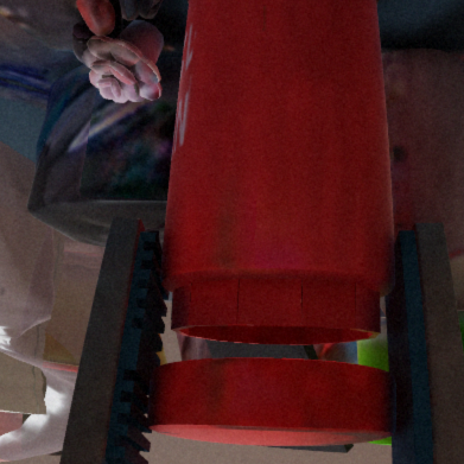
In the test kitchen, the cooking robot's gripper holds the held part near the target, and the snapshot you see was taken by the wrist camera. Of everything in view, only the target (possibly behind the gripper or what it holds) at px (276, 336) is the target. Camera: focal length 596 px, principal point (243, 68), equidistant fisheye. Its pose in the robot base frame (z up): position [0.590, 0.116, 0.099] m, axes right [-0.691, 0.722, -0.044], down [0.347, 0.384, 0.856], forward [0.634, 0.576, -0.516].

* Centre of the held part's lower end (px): (273, 380)
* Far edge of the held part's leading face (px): (272, 397)
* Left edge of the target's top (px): (173, 331)
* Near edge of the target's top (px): (276, 324)
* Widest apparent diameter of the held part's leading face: 244 px
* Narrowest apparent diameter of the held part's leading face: 41 px
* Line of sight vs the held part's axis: 80°
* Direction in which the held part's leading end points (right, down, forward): [0.05, -0.77, 0.64]
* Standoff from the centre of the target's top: 9.0 mm
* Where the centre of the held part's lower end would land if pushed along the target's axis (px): (274, 336)
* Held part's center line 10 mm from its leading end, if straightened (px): (271, 429)

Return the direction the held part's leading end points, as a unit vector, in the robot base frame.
[0.10, 0.11, -0.99]

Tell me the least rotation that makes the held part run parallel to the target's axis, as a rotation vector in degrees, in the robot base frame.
[-6, 6, 0]

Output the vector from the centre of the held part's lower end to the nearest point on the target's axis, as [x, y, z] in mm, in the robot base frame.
[-0.2, 0.2, 0.0]

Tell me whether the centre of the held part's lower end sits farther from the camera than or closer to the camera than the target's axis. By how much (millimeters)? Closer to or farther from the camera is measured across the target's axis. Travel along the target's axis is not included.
Can't tell exactly from this view: somewhere between 6.0 mm closer and 6.0 mm farther. A closer look or another angle would help.

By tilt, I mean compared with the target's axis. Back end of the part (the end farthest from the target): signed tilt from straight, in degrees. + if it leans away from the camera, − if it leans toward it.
-9°

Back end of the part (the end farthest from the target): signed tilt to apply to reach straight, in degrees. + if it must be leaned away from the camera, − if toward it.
9°
